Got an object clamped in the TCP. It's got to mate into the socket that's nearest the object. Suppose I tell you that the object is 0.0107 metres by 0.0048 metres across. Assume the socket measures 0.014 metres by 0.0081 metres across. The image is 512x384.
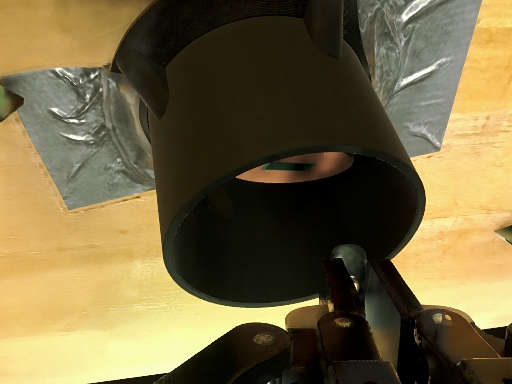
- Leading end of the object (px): [347, 245]
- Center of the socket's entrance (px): [288, 166]
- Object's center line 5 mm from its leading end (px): [348, 261]
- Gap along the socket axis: 26.2 mm
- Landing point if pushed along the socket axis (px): [341, 164]
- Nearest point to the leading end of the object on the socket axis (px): [292, 246]
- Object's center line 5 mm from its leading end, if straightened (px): [348, 260]
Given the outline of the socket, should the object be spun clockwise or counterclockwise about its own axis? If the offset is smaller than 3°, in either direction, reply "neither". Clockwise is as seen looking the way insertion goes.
Clockwise
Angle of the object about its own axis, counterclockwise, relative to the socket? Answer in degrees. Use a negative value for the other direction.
12.3
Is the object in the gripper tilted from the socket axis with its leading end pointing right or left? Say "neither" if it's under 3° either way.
neither
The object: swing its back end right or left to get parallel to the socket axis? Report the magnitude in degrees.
1.1° right
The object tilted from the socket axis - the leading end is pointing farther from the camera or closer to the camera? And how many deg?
1.0° closer
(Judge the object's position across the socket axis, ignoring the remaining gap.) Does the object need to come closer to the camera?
Yes.
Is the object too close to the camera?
No.
